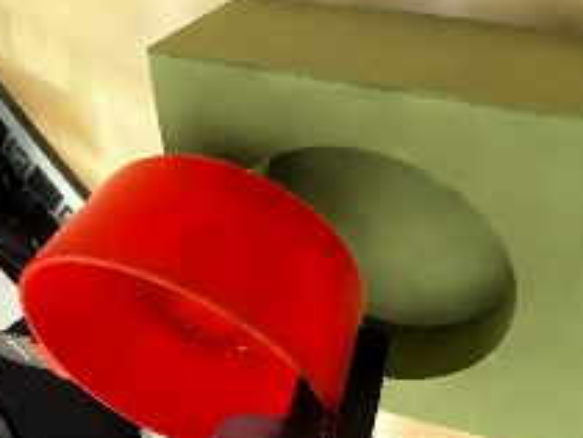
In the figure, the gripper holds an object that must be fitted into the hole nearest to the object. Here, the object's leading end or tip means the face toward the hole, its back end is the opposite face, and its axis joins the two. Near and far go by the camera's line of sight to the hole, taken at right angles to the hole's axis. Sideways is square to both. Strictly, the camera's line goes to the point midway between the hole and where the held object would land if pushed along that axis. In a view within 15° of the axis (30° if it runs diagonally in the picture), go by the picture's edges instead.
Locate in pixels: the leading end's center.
(225, 264)
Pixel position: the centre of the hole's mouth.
(361, 280)
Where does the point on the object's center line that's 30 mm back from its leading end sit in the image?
(173, 361)
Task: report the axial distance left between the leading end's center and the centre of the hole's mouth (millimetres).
8.1 mm
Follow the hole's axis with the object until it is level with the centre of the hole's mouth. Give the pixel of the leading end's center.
(242, 245)
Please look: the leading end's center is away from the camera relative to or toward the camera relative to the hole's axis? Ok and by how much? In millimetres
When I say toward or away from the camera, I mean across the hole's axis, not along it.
Away, 14.0 mm
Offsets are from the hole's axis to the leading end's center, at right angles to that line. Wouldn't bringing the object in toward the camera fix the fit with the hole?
Yes
